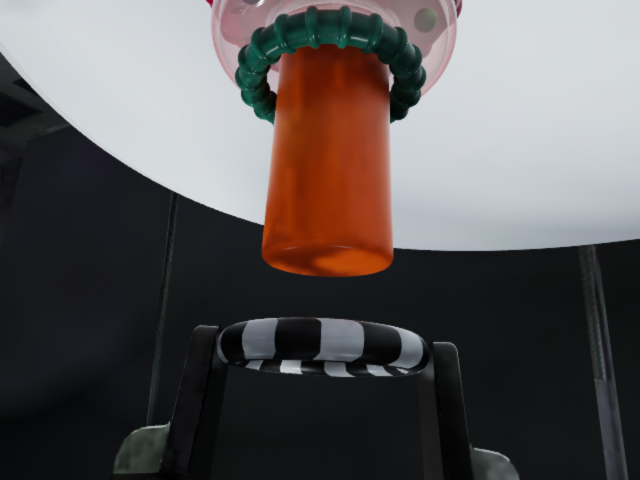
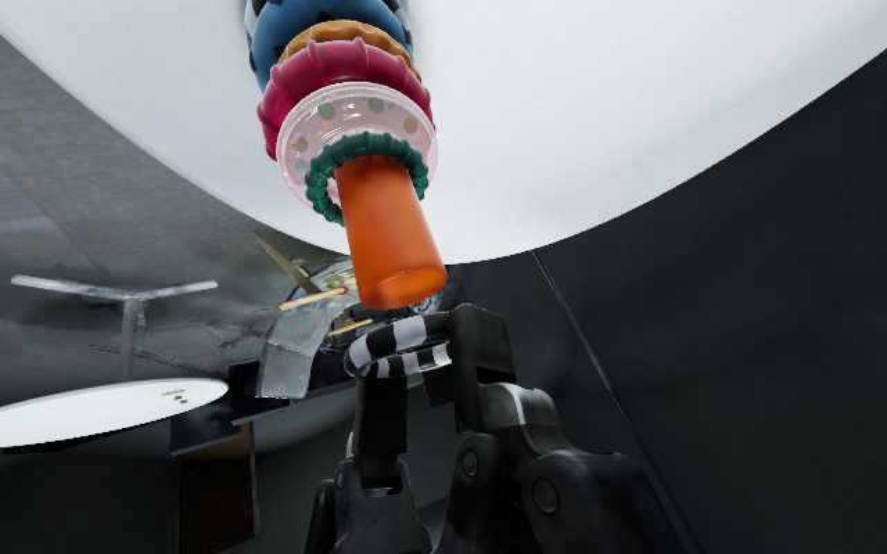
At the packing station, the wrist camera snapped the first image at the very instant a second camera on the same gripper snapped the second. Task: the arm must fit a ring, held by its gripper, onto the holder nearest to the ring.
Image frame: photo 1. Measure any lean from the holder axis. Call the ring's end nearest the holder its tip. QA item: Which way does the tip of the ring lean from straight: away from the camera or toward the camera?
The tip leans 4.5° away from the camera.

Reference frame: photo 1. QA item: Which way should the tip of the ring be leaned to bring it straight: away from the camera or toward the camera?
The tip should be leaned 4.5° toward the camera.
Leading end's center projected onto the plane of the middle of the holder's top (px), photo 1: [326, 266]
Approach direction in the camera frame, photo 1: [0.04, -0.96, 0.28]
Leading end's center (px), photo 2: [418, 336]
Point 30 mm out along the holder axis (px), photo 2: [425, 358]
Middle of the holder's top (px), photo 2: [406, 293]
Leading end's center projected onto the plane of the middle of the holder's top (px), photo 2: [405, 293]
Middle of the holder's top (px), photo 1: [326, 266]
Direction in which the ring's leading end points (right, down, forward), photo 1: [0.06, -0.93, 0.35]
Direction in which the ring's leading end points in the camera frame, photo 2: [-0.24, -0.87, 0.43]

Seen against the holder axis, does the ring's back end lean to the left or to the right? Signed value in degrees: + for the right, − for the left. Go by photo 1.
-0.9

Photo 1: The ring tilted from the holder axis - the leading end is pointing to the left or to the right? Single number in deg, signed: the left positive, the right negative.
-0.9
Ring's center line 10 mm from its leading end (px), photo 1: [322, 369]
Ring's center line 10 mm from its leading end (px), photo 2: [423, 360]
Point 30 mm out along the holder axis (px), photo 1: [323, 367]
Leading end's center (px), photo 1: [324, 333]

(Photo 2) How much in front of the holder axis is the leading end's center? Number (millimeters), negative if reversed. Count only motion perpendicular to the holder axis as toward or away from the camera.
0
